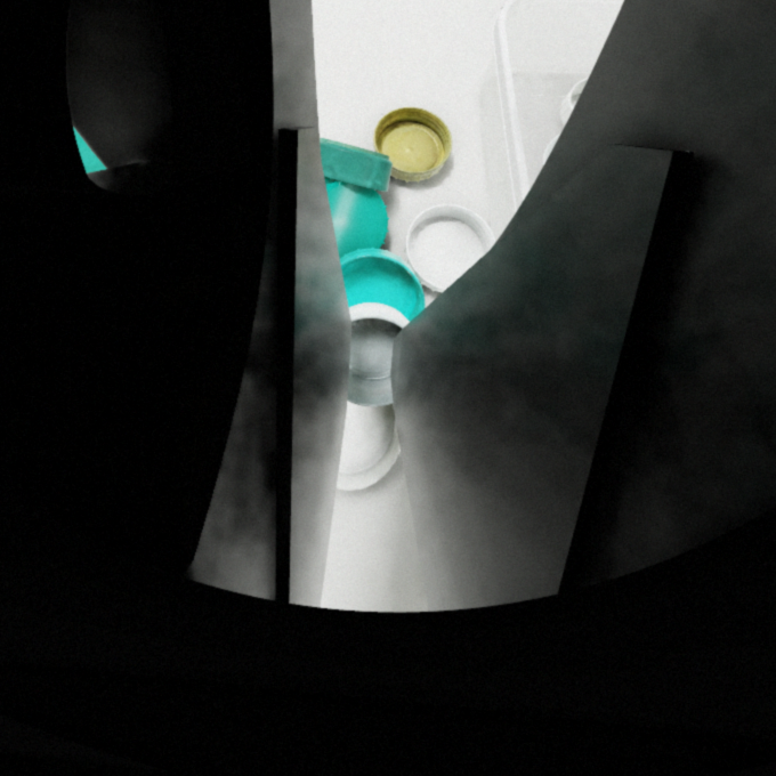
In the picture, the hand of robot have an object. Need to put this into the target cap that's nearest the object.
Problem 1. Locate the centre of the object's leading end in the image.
[371, 340]
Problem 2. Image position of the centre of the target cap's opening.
[371, 306]
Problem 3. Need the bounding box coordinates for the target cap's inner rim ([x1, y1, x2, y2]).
[320, 257, 422, 352]
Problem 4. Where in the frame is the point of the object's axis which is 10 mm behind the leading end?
[371, 362]
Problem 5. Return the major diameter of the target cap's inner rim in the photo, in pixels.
102 px
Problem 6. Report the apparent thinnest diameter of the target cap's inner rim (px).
93 px
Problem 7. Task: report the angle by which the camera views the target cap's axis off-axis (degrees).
29°
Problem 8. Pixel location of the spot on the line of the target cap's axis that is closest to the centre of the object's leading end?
[370, 355]
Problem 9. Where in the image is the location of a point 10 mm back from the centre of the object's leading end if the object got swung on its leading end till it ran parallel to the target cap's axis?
[371, 362]
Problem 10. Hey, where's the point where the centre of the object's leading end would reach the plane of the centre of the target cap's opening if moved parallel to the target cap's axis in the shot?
[371, 294]
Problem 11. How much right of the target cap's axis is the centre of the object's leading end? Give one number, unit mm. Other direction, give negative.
0.2
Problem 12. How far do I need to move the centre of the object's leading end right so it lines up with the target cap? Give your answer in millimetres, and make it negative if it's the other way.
-0.2
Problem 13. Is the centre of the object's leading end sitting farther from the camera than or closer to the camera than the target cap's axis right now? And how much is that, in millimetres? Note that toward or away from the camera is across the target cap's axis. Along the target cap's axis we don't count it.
Closer, 5.0 mm
